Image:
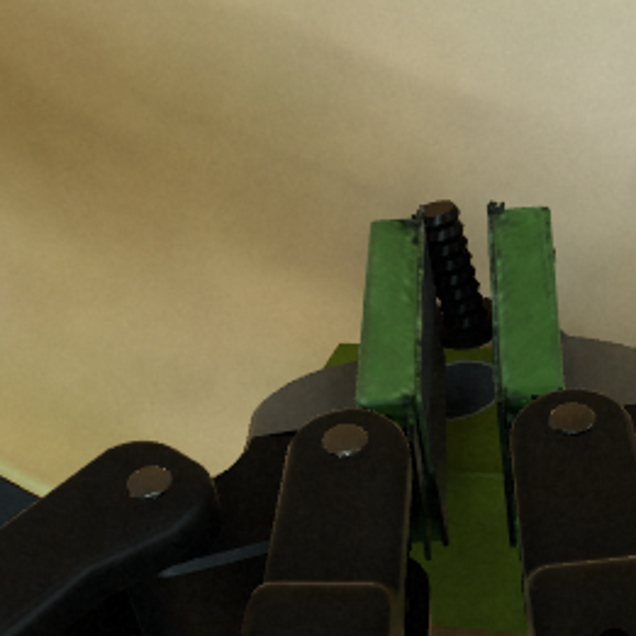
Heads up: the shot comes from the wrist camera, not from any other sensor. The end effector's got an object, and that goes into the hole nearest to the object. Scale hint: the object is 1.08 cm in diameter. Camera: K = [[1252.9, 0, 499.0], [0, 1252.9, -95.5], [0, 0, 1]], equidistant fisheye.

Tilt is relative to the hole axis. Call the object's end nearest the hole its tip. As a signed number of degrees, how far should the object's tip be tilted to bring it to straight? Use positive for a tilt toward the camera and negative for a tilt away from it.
-6°
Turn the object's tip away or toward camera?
away
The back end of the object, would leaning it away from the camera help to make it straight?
No
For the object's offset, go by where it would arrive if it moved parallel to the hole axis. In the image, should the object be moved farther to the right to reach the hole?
No
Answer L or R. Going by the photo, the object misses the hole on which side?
R
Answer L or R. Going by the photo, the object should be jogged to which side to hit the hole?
L
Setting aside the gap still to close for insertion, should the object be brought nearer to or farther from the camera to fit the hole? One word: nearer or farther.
farther
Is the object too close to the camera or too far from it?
Too close
